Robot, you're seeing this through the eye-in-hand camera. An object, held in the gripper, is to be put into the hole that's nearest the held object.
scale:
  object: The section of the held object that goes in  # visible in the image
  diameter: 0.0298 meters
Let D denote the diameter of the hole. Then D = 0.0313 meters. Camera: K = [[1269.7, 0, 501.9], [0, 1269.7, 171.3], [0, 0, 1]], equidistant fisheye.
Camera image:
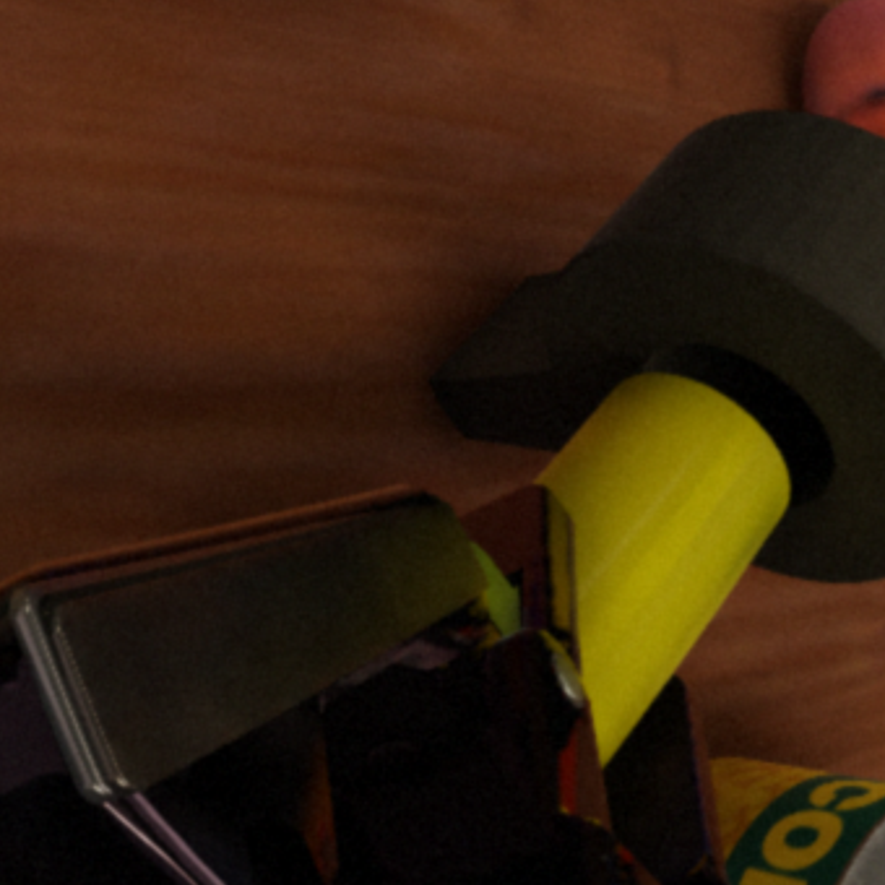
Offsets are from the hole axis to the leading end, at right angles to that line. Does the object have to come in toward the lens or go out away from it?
in

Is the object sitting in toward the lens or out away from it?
out

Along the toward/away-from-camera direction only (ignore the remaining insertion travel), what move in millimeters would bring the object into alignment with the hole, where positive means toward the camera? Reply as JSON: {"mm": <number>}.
{"mm": 3.1}

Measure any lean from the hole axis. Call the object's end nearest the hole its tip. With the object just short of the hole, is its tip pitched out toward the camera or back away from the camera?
Back away from the camera

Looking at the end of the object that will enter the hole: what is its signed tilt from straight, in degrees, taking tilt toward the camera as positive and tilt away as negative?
-3°

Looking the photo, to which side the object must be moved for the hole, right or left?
Right

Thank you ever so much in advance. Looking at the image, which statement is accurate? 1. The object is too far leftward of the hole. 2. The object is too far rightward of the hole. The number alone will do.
1
